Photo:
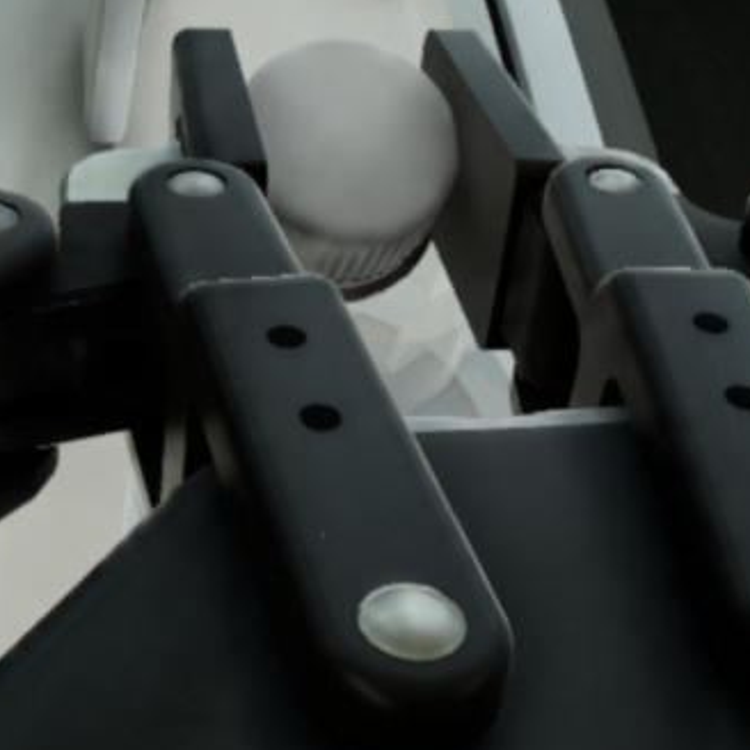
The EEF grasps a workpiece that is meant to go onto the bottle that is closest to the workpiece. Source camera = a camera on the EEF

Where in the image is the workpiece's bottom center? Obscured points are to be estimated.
(323, 197)

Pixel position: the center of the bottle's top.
(385, 256)

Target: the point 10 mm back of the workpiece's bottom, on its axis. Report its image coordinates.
(338, 159)

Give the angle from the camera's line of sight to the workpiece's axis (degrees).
27

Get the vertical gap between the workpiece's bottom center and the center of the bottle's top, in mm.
18.5

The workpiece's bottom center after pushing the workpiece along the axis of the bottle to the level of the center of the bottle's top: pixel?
(301, 281)

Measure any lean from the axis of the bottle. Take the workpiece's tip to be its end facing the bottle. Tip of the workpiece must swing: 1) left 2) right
2

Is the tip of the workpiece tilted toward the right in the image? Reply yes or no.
no

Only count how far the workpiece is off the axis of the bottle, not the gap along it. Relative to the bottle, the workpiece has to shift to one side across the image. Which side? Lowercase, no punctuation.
right

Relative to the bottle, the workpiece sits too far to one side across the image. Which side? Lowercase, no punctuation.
left

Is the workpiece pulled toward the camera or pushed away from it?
pulled

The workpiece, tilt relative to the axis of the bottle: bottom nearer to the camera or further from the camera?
further

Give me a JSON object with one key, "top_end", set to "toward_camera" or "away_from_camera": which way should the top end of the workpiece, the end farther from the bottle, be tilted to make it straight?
{"top_end": "away_from_camera"}
